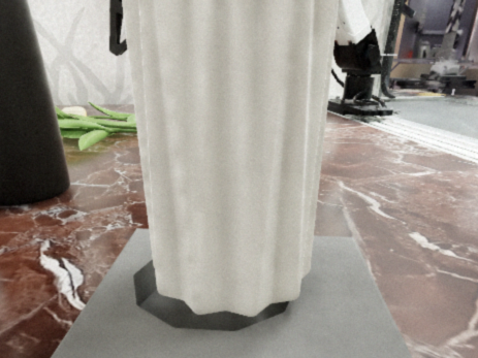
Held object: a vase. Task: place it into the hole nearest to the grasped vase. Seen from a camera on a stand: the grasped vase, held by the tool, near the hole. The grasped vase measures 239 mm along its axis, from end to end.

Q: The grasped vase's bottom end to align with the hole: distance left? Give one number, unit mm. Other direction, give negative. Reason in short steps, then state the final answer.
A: Lower end at (230, 272), hole at (214, 279)
Gap along the axis ≈ 4.5 mm
Pushed straight in, it lands at (230, 279)
Its miss has a component of 16.0 px right
Scale that way ≈ 1.85 px/mm
Offset = 16.0 / 1.85 = 8.6 mm
Answer: 8.6
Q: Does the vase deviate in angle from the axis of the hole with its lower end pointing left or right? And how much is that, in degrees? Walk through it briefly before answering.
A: Lower end at (230, 272)
50 mm back along its center line: (230, 182)
If it were straight, that would be at (232, 182)
The difference has a component of 1.9 px left
At about 2.1 px/mm, that's 1.9 / 2.1 = 0.9 mm
Its tail end leans asin(0.9 / 50) = 1° that way, so its lower end points right
Answer: Right, 1°
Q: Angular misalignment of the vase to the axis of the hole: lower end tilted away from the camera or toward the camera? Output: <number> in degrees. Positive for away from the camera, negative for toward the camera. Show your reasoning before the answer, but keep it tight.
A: If it were straight, the vase would be seen about 59° from end-on
It's seen about 58° from end-on
Its tail end leans 59 - 58 = 1° toward the camera, so its lower end points away from the camera
Answer: 1
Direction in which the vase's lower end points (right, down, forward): [0.01, 0.88, 0.47]
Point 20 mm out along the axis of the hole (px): (214, 246)
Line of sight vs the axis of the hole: 58°
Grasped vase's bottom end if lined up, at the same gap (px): (214, 272)
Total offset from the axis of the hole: 8.7 mm
